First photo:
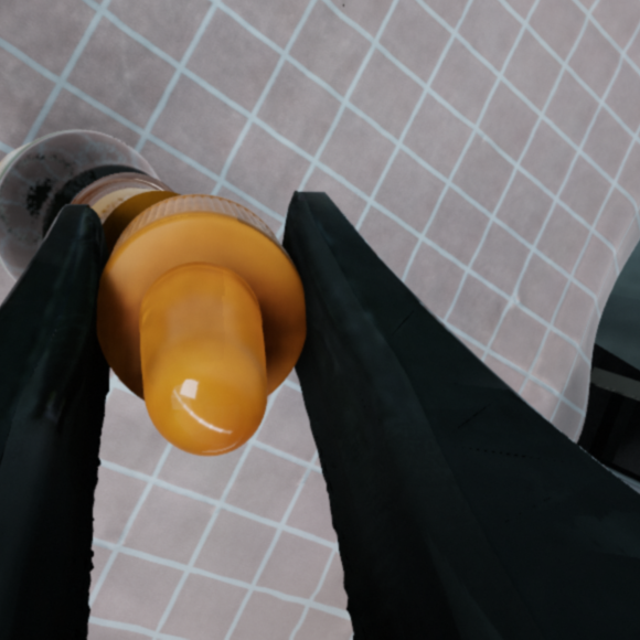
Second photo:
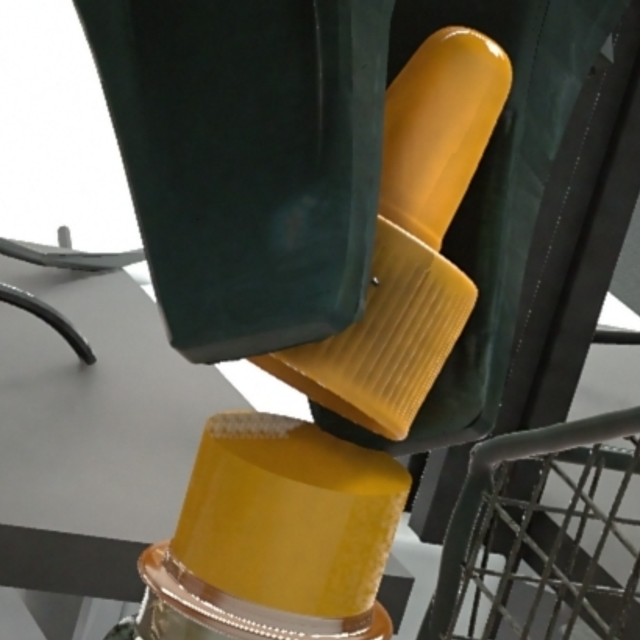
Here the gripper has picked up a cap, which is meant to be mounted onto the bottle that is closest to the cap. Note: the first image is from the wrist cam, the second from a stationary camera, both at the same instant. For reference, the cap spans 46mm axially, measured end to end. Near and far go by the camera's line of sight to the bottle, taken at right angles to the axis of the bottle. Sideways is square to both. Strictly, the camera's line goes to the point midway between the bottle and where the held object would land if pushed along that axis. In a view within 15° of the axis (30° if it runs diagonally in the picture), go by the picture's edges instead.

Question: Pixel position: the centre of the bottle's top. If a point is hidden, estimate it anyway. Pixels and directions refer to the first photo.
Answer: [157, 257]

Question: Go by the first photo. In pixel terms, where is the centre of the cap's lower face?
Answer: [196, 283]

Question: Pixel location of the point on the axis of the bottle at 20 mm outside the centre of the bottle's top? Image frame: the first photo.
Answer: [203, 280]

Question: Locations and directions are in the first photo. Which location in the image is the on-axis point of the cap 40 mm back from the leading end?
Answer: [202, 387]

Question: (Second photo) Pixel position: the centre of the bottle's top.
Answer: [308, 451]

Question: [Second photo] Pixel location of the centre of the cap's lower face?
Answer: [285, 373]

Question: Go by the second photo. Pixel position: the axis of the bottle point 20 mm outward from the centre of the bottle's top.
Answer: [355, 293]

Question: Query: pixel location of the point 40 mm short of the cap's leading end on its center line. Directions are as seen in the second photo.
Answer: [457, 81]

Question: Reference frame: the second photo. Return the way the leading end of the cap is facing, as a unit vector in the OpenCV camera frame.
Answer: [-0.51, 0.86, -0.04]

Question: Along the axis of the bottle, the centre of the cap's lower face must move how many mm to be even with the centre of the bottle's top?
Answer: 8.6 mm

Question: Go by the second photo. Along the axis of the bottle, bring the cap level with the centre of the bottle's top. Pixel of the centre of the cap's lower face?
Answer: [265, 441]

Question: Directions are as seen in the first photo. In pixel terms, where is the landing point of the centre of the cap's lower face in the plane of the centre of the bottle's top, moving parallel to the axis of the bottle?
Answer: [177, 273]

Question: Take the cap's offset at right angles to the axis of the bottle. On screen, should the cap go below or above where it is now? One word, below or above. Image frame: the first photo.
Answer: above

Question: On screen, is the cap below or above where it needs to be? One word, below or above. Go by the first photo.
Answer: below

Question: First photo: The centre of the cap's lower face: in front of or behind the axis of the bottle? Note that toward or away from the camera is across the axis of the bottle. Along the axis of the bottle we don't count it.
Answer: behind

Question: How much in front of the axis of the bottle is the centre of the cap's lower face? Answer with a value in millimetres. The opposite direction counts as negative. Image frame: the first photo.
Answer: -5.2

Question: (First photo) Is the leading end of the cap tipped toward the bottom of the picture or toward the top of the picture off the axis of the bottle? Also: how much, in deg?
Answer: up, 12 degrees

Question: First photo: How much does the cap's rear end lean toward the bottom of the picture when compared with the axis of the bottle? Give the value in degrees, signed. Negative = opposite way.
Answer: 12

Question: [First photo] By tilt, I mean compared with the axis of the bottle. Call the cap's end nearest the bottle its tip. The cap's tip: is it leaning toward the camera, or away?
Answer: away

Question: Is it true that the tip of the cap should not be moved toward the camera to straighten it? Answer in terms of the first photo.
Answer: No
